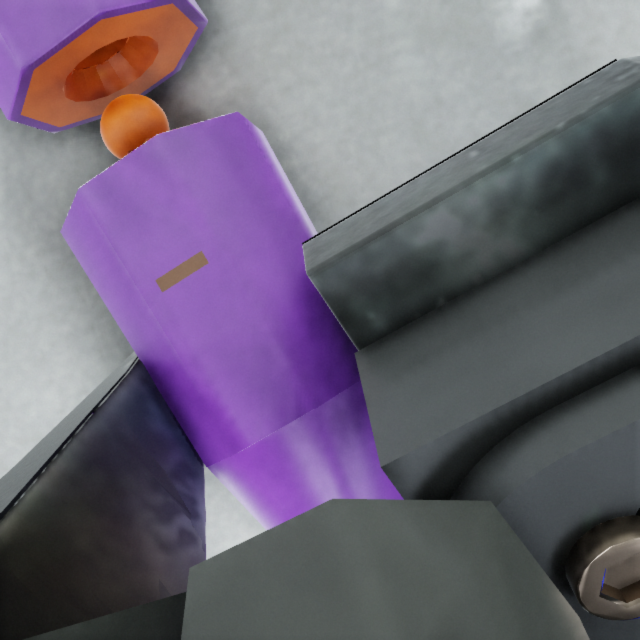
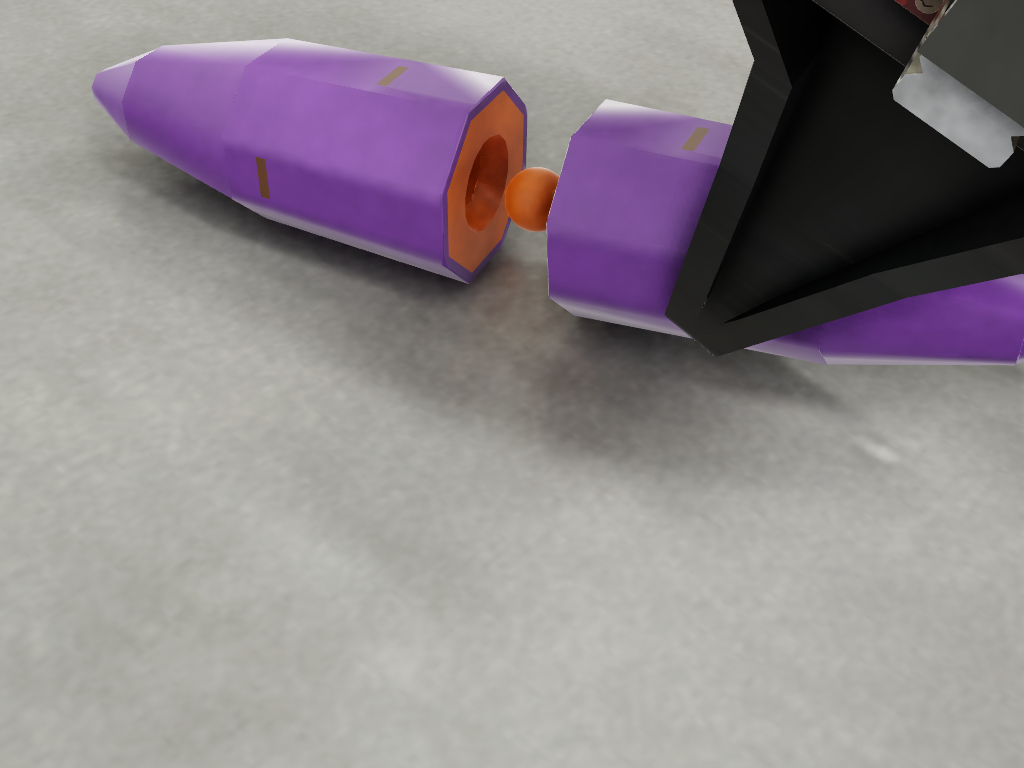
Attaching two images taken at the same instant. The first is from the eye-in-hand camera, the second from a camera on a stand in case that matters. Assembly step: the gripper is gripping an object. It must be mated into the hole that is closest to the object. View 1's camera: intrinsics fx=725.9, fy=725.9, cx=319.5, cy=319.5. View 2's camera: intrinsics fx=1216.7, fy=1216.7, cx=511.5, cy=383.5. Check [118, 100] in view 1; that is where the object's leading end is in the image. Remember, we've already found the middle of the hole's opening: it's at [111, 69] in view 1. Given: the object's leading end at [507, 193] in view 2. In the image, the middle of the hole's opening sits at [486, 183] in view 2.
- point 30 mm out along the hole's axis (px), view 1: [208, 226]
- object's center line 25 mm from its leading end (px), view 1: [194, 231]
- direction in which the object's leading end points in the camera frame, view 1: [-0.50, -0.86, 0.05]
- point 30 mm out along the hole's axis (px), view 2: [648, 226]
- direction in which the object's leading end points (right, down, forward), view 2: [-0.90, -0.24, 0.36]
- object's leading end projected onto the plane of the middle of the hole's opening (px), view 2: [482, 187]
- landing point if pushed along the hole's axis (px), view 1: [102, 75]

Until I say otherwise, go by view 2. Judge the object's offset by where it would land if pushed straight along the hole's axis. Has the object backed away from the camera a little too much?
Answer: No

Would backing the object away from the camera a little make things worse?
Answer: No

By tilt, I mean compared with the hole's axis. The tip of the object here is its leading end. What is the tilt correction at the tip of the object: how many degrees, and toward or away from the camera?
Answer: 3° toward the camera

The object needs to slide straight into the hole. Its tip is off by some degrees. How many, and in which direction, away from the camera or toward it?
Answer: 3 degrees, away from the camera.

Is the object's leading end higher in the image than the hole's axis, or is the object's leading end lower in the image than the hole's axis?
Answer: lower

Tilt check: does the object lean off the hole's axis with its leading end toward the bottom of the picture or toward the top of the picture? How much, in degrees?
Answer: 3° down

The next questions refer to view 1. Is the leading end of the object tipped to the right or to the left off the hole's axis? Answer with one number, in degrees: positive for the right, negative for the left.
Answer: +2

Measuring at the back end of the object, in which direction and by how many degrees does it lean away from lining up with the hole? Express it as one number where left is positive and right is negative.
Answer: +2°
